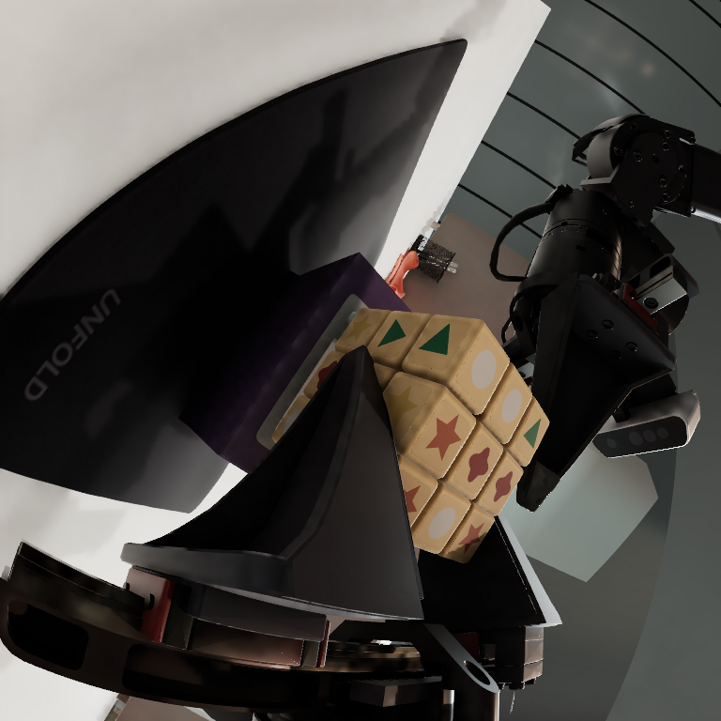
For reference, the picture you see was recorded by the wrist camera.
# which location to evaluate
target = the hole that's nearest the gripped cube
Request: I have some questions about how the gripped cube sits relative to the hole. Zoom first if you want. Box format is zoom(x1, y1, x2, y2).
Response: zoom(90, 120, 530, 560)
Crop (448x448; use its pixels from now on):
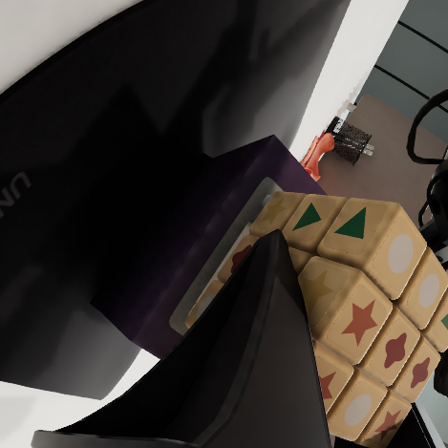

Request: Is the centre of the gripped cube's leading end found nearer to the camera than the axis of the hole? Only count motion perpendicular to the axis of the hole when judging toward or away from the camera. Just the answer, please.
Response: Yes

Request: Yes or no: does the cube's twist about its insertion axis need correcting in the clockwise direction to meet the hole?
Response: Yes

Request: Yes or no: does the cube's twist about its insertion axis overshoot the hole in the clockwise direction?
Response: No

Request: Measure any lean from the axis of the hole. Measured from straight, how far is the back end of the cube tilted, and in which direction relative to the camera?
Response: 2°, toward the camera

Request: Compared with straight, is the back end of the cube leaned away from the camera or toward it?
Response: Toward the camera

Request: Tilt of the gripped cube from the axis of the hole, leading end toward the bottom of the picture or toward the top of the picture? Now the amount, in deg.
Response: Up, 10 degrees

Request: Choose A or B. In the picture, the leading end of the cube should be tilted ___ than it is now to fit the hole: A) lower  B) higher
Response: A
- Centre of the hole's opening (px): (279, 295)
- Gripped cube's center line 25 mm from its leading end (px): (321, 314)
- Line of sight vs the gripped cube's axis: 37 degrees
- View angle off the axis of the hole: 38 degrees
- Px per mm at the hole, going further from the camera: 1.9
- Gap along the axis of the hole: 7.1 mm
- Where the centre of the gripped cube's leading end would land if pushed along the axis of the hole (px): (270, 292)
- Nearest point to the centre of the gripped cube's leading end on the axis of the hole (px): (290, 297)
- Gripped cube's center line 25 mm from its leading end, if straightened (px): (326, 302)
